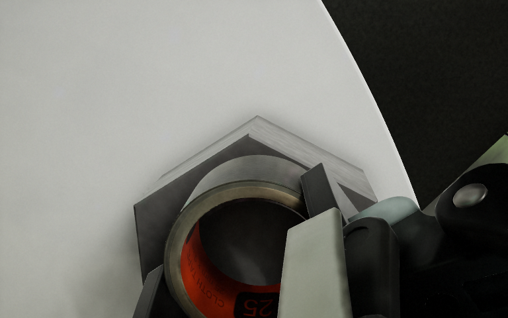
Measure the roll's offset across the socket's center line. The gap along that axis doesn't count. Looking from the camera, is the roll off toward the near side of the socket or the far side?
Near side
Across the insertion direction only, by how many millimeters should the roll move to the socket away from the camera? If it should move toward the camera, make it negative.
+17.4 mm
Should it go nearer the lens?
No
